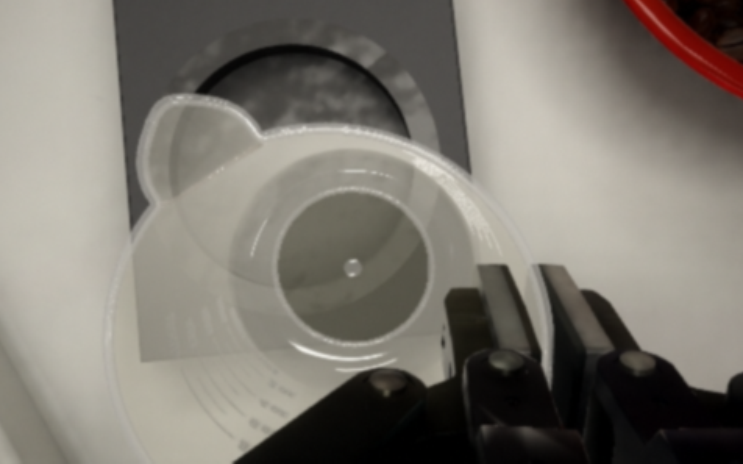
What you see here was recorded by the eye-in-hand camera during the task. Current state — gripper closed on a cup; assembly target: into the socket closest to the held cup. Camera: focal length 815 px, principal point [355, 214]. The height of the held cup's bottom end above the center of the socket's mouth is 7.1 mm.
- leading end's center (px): [353, 267]
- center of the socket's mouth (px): [290, 165]
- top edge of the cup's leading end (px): [351, 167]
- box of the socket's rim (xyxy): [169, 44, 413, 287]
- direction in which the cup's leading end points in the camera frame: [0.06, -0.11, 0.99]
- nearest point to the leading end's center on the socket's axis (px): [287, 161]
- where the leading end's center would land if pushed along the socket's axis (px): [354, 267]
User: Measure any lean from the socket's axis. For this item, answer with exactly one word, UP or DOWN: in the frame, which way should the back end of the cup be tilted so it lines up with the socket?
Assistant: UP
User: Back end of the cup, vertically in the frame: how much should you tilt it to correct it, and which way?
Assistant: 10.5°, up
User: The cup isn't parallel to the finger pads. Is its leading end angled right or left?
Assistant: right
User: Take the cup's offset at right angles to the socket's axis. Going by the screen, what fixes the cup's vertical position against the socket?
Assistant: Bring it higher
